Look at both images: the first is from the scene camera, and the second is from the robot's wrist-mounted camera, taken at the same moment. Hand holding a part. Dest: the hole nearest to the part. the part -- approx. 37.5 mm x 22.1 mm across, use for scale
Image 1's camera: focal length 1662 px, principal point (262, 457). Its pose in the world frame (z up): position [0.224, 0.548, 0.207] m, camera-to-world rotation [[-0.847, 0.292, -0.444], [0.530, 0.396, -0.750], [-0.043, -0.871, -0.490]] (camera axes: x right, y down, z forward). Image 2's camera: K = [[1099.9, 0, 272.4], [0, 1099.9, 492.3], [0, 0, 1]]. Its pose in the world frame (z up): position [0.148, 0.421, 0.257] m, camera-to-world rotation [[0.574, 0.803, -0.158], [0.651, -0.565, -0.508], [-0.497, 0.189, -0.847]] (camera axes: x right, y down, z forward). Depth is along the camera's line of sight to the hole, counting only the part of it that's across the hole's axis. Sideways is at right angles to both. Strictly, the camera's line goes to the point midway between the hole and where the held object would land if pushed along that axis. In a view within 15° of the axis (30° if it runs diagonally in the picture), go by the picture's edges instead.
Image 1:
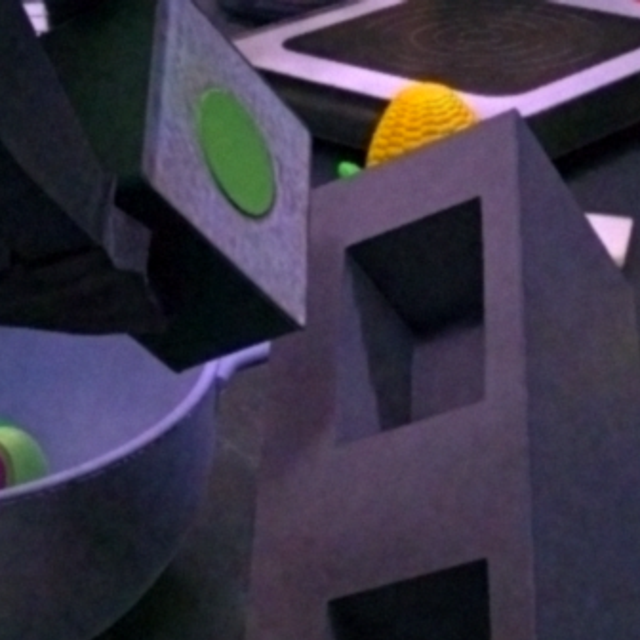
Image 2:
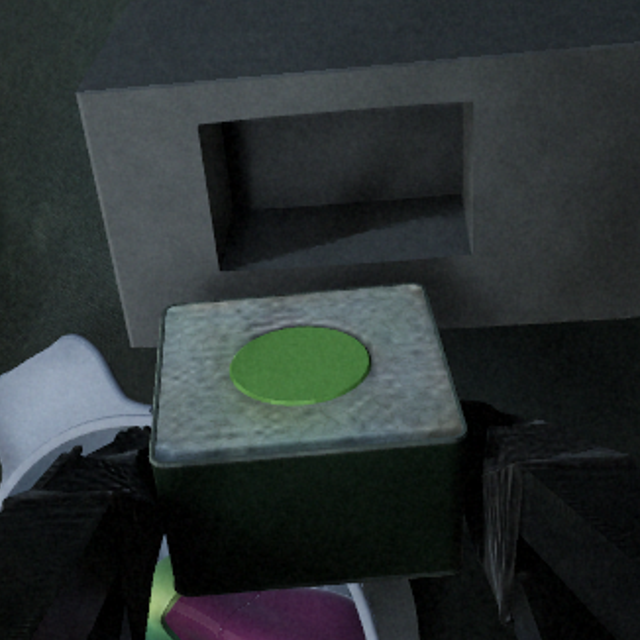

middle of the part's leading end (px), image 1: (248, 253)
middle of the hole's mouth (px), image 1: (409, 318)
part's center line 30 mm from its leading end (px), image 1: (124, 134)
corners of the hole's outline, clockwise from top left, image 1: (343, 247), (482, 194), (486, 399), (333, 448)
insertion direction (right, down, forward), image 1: [0.53, 0.53, 0.66]
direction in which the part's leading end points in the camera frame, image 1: [0.55, 0.45, 0.71]
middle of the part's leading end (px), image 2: (297, 356)
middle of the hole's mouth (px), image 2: (339, 191)
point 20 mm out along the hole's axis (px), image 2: (336, 252)
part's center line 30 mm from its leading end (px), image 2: (310, 482)
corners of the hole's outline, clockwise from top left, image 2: (196, 123), (473, 99), (472, 255), (219, 273)
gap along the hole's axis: 16.8 mm
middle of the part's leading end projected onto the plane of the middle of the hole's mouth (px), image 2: (302, 301)
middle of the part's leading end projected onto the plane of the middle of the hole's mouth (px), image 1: (306, 320)
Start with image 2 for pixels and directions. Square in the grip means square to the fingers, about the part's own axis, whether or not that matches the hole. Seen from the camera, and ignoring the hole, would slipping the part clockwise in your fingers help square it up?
Yes
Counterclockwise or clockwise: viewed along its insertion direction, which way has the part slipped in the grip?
It has slipped counterclockwise in the grip.
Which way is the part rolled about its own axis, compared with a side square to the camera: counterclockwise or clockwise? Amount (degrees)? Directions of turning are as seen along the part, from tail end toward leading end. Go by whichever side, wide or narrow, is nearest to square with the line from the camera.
clockwise, 1°
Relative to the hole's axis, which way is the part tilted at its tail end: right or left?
right
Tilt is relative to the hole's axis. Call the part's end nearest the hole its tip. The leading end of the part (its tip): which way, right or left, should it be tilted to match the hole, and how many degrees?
Right, 6°
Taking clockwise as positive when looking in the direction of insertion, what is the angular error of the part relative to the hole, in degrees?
2°
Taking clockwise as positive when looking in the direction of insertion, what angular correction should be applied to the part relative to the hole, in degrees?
-2°
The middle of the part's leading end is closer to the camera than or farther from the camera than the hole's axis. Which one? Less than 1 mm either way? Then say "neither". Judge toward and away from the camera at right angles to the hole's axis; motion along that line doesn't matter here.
farther
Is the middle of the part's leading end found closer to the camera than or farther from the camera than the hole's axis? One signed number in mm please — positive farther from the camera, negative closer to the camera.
18.8
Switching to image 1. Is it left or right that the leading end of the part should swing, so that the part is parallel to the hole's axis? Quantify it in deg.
left, 4°
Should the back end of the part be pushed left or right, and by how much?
Right, 4°
